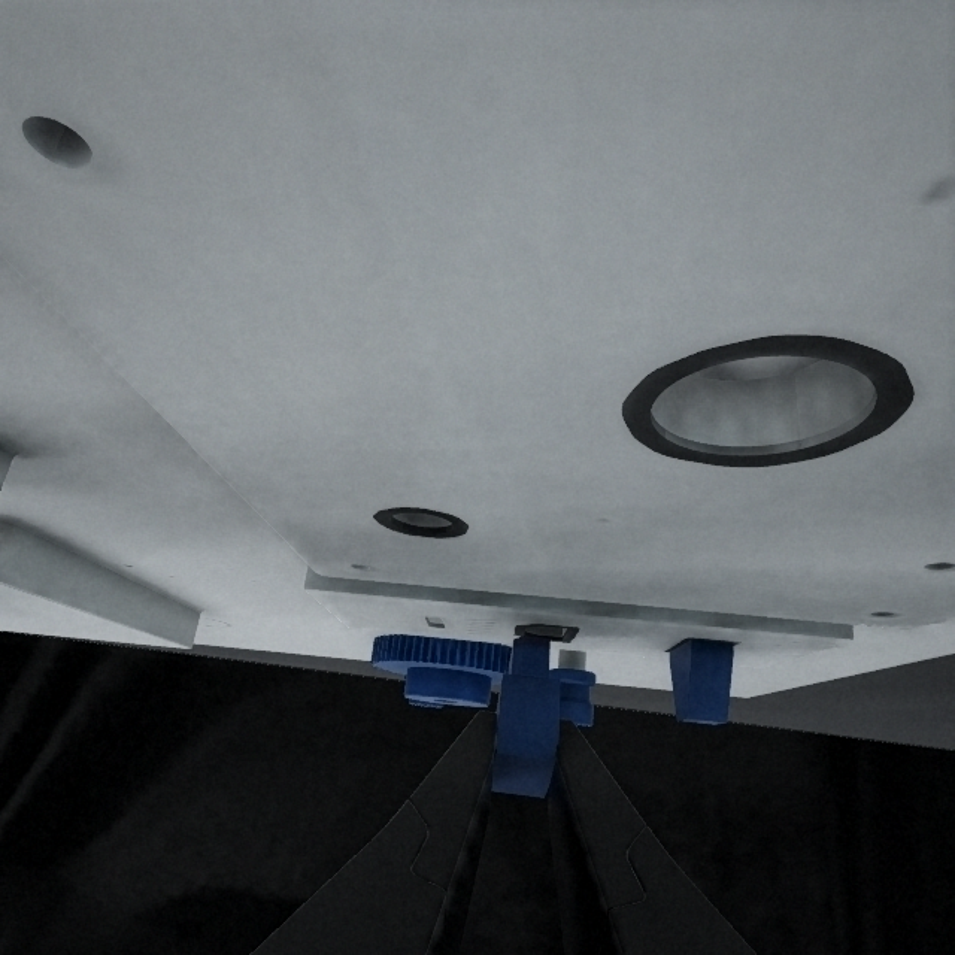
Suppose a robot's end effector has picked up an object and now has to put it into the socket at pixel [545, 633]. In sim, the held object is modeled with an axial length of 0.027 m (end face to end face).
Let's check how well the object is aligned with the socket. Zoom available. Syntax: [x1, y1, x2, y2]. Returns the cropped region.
[370, 540, 670, 840]
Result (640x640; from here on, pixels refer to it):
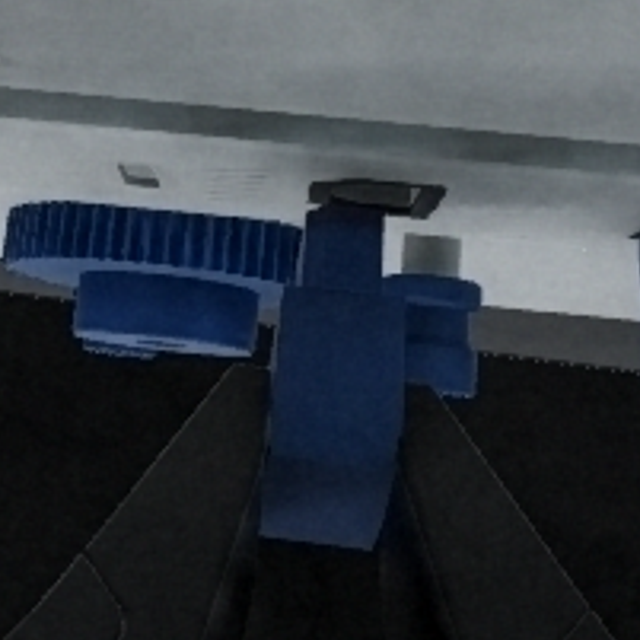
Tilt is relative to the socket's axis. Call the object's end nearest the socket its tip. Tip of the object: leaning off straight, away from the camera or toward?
Away
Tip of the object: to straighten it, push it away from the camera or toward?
Toward
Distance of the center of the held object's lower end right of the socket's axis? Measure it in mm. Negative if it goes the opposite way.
-3.7
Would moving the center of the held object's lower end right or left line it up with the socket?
Right
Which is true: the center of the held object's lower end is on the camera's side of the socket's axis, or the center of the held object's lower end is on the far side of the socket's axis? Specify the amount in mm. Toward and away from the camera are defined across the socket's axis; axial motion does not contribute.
10.5 mm to the camera's side
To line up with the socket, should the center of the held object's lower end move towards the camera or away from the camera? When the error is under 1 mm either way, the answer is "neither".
Away
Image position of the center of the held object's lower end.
[337, 245]
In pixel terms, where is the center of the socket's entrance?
[373, 198]
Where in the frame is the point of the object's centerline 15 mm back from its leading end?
[330, 381]
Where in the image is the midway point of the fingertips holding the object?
[338, 399]
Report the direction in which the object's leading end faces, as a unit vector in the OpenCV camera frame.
[0.10, -0.72, 0.68]
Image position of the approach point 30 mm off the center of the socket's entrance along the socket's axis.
[357, 480]
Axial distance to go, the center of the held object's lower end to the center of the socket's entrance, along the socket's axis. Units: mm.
7.0 mm
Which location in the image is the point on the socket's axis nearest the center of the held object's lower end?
[370, 261]
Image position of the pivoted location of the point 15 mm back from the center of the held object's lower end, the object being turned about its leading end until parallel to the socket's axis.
[327, 394]
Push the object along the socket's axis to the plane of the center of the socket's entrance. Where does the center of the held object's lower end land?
[342, 179]
